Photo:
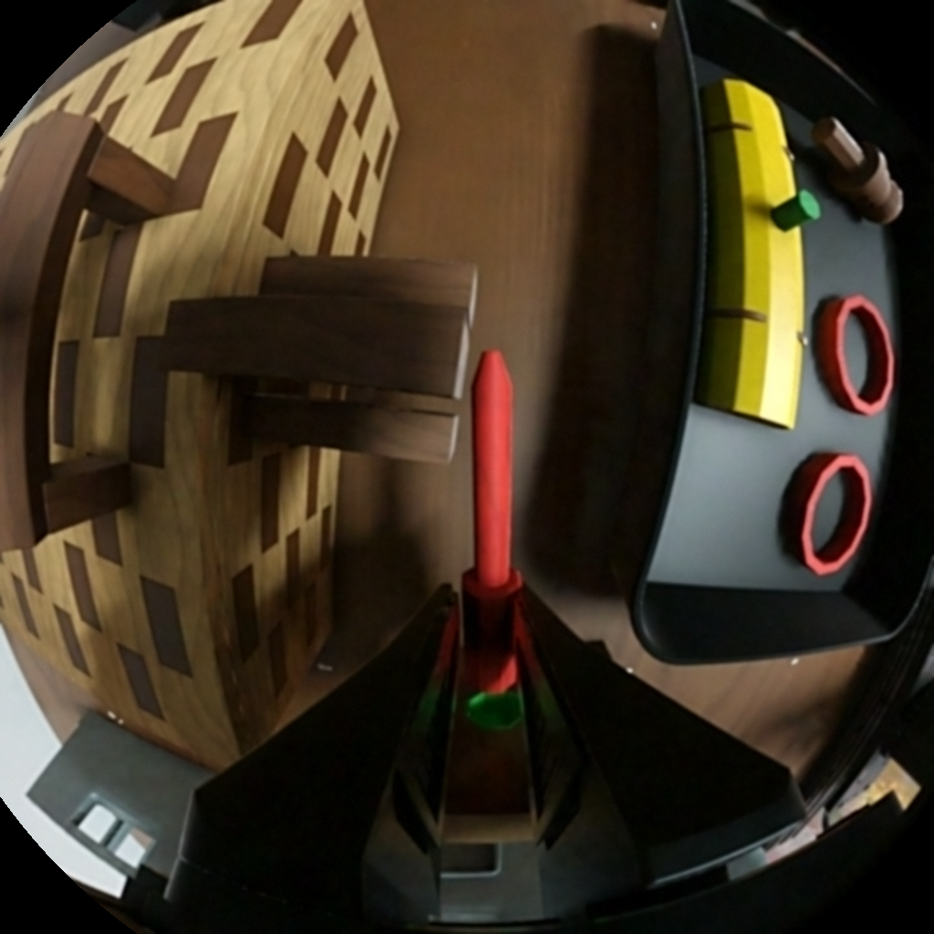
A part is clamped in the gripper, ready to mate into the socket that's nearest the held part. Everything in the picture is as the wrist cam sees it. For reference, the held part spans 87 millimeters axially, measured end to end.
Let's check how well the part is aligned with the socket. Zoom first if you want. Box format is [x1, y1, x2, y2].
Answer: [340, 450, 620, 730]
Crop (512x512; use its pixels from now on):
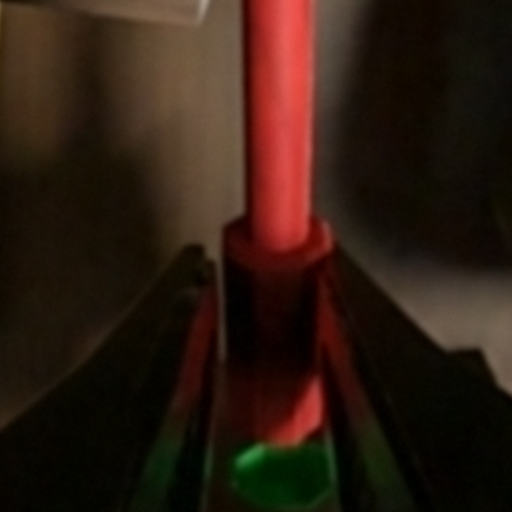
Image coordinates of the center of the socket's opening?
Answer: (284, 472)
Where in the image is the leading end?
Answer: (273, 414)
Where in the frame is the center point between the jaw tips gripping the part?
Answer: (273, 276)
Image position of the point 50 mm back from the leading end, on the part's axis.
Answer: (276, 136)
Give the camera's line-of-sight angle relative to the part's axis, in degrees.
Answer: 41°
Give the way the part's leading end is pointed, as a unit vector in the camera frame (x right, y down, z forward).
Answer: [0.02, 0.95, 0.32]
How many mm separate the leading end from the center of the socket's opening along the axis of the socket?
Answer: 13 mm
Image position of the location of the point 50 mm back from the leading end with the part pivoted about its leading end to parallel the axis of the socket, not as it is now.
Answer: (277, 112)
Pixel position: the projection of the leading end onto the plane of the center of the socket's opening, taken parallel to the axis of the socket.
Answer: (271, 472)
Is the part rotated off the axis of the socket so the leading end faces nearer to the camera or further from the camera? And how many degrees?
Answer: further, 10°
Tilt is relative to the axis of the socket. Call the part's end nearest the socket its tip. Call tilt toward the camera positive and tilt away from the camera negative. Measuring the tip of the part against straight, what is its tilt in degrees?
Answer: -10°
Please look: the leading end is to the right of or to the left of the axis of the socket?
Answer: left
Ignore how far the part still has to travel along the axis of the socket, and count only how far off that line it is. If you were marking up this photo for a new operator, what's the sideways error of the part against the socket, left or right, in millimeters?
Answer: Left, 2 mm
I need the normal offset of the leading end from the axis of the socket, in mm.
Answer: 2 mm
